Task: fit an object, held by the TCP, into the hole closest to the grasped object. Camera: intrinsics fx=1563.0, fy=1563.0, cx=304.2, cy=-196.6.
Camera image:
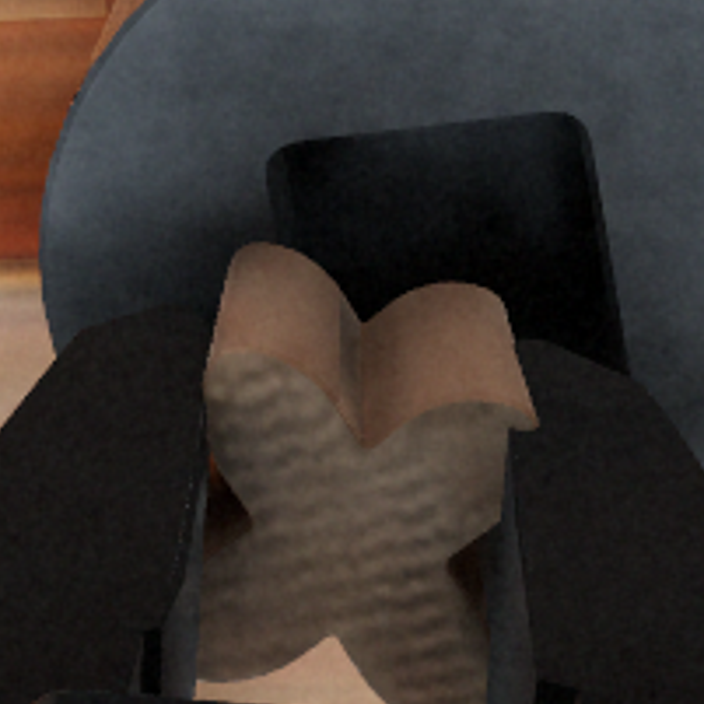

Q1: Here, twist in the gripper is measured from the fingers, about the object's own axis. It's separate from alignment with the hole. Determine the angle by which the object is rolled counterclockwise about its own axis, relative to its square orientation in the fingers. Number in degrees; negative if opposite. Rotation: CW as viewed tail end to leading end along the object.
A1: -5

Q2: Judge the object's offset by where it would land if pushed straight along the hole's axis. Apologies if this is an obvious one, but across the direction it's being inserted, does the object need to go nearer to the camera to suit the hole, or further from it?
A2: nearer

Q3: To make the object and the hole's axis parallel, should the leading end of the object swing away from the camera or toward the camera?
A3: Toward

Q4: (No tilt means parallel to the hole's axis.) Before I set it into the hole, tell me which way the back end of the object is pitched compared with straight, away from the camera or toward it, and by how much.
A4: Toward the camera by 12°

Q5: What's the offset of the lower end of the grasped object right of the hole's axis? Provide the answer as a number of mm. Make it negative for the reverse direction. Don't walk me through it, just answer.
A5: -9.2

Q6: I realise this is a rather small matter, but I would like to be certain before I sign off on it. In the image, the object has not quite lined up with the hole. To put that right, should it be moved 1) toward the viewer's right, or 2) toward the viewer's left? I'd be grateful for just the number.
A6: 1

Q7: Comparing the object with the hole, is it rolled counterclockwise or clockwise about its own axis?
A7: Clockwise

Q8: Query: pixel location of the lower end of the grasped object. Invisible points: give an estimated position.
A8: (350, 404)

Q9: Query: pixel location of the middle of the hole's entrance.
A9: (449, 275)

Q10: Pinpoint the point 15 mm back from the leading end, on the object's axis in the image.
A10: (351, 483)

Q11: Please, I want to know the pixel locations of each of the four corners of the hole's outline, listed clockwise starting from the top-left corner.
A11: (259, 147), (590, 99), (633, 399), (316, 441)

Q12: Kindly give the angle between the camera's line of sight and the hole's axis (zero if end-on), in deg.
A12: 30

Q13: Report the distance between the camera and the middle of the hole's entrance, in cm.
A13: 14.5 cm

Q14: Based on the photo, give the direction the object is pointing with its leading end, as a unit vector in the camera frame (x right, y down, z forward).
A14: [0.03, -0.03, 1.00]

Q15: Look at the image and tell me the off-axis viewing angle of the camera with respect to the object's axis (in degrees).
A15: 23

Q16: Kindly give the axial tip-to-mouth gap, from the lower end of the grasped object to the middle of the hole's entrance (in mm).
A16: 3.2

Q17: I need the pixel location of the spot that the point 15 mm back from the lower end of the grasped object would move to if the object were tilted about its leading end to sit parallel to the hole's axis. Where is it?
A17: (349, 519)

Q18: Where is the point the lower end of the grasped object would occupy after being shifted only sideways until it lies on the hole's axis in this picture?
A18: (451, 295)
